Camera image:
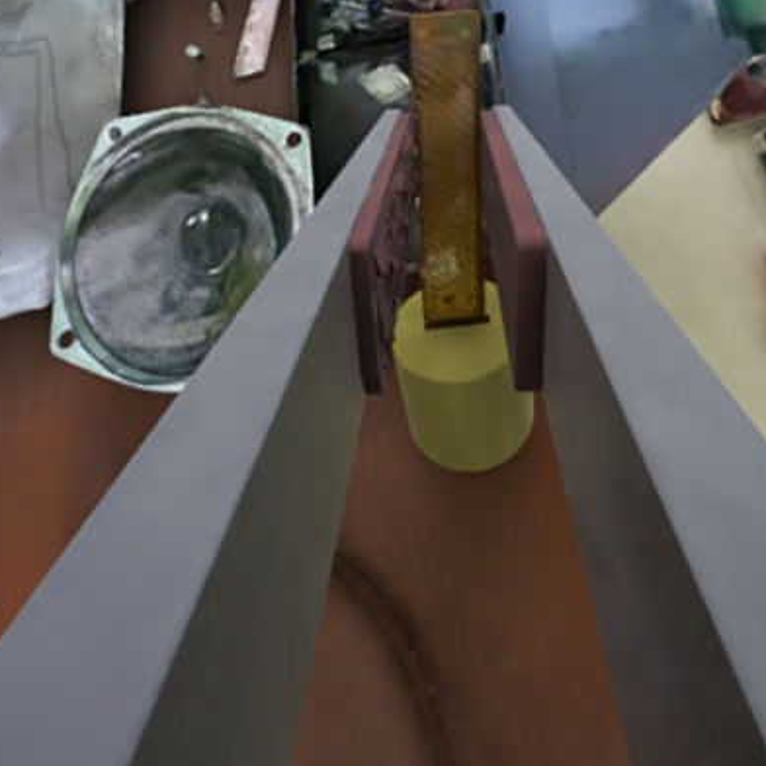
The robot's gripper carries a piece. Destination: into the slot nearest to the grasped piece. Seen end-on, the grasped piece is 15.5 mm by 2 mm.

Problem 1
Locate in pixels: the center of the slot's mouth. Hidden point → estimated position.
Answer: (457, 322)
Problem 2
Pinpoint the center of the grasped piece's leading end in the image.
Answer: (453, 318)
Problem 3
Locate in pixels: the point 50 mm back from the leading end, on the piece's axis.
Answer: (446, 124)
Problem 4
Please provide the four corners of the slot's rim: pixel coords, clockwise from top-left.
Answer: (424, 321), (489, 313), (490, 323), (423, 330)
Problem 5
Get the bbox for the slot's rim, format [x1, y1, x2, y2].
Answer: [423, 313, 490, 330]
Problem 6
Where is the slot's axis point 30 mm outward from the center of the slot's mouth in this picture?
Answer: (440, 217)
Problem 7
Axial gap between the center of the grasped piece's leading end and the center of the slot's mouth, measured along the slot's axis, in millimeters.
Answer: 1.2 mm
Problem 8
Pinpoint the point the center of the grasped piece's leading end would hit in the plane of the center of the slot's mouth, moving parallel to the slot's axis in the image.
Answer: (454, 322)
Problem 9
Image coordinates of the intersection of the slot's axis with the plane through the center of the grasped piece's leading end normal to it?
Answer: (456, 318)
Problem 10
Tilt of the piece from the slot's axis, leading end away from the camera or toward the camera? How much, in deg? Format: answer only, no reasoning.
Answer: toward, 3 degrees
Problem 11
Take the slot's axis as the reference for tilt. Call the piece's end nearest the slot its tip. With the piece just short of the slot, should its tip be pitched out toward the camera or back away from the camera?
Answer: Back away from the camera
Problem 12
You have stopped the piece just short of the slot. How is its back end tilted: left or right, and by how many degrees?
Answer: Right, 6°
